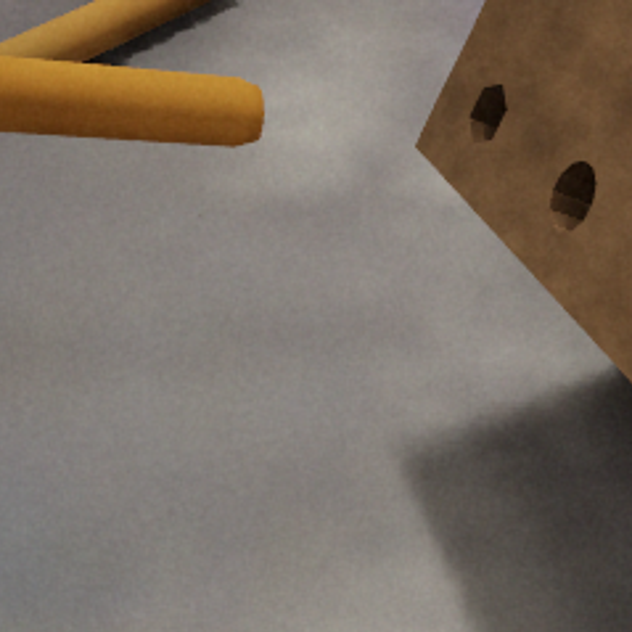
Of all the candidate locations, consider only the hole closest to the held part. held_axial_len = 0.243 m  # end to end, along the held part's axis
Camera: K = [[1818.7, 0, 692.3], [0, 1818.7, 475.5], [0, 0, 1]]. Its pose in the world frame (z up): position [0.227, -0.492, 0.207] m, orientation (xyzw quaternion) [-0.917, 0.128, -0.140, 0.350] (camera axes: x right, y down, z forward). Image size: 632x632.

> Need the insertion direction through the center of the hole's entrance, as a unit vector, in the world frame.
[0.88, 0.00, -0.47]
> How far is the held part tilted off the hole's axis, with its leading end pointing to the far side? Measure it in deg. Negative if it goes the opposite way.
-9
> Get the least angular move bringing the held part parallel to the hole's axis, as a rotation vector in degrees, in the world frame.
[0, 18, 0]
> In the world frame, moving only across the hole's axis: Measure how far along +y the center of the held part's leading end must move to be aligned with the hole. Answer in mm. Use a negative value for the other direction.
-1
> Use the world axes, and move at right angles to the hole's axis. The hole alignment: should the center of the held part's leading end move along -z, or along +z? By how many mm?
+z, 4 mm
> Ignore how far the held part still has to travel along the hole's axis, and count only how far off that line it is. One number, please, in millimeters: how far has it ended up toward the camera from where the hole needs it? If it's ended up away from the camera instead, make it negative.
-3 mm
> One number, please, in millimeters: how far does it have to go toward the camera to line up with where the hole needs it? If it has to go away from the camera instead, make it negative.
+3 mm
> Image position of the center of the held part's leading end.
(257, 114)
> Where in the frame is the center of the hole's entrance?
(572, 196)
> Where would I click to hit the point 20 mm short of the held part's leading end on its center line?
(37, 97)
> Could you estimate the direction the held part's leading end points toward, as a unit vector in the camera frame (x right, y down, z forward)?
[0.88, -0.02, 0.47]
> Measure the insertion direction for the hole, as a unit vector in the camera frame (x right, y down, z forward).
[0.74, 0.20, 0.64]
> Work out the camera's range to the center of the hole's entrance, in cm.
19.6 cm
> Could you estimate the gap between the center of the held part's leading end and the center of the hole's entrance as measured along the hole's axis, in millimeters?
35 mm
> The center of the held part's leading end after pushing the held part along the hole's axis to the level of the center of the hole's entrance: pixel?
(545, 218)
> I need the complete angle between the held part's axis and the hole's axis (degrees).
18°
